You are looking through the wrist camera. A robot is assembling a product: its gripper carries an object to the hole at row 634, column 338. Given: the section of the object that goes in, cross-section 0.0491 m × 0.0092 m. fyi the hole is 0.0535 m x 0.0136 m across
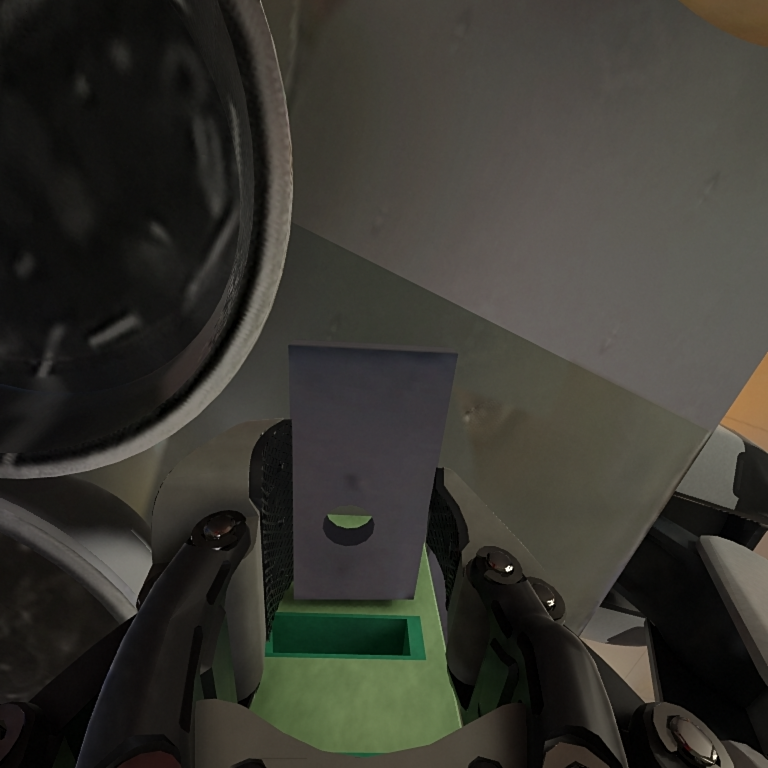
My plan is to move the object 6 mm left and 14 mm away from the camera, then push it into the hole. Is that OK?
No. That move goes the wrong way. Tilt the object's back end 4° away from the camera, pivoting on its leading end. Shift the object 6 mm left and 14 mm toward the camera. Then push it straight in.
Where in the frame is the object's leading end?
[355, 588]
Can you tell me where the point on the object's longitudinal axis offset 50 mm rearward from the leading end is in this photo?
[359, 489]
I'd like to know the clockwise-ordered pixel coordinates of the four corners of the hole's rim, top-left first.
[271, 615], [406, 619], [410, 655], [260, 652]
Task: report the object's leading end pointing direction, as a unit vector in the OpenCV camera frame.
[-0.06, 0.94, 0.33]
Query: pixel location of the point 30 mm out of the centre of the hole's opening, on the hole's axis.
[341, 571]
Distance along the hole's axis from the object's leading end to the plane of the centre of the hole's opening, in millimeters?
6 mm
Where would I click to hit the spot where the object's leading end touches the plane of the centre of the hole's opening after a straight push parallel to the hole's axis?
[354, 599]
